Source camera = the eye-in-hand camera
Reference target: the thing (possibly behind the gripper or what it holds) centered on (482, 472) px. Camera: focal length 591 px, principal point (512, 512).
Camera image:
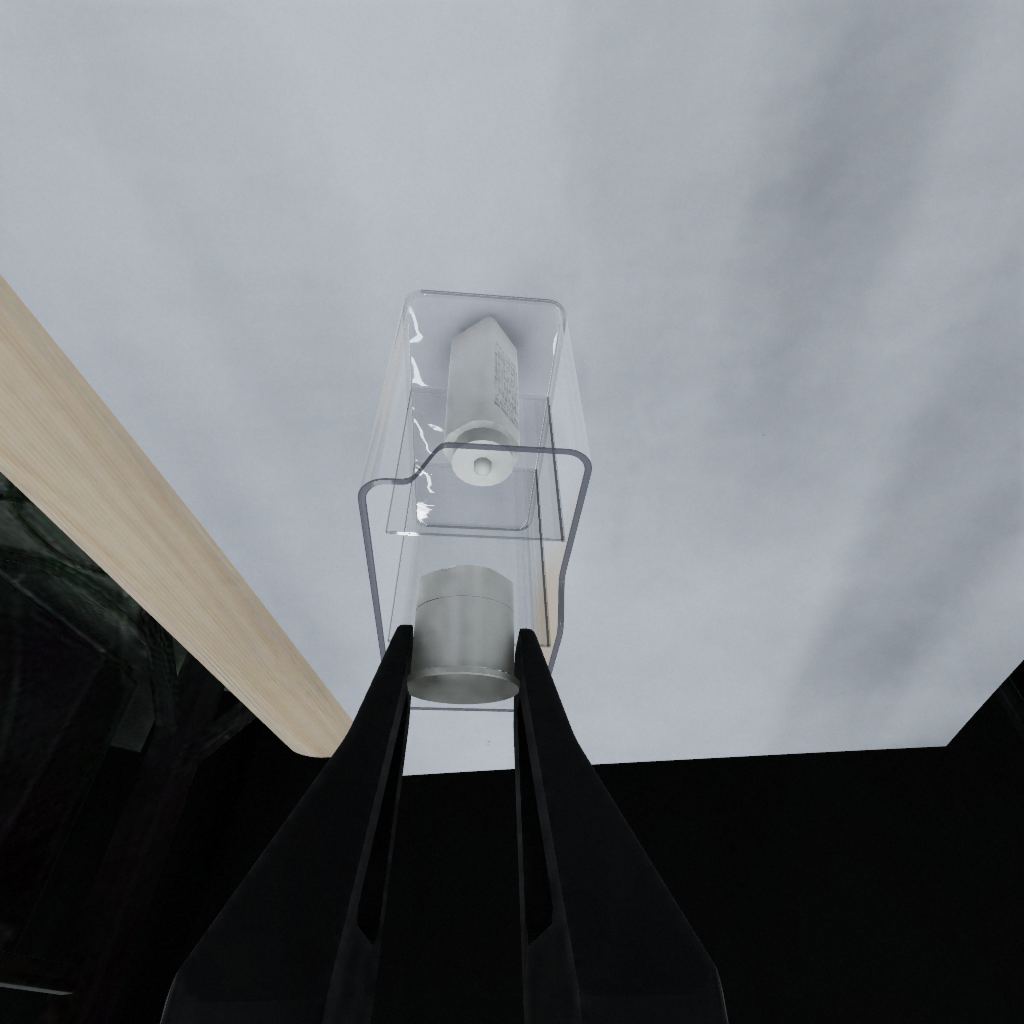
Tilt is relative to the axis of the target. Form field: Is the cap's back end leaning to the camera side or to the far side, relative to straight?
The back end leans 12° to the far side.
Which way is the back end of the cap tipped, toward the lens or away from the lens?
Away from the lens
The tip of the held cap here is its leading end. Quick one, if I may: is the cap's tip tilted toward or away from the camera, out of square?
Toward
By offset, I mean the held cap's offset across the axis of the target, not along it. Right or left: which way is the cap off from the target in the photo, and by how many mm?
Left, 3.2 mm
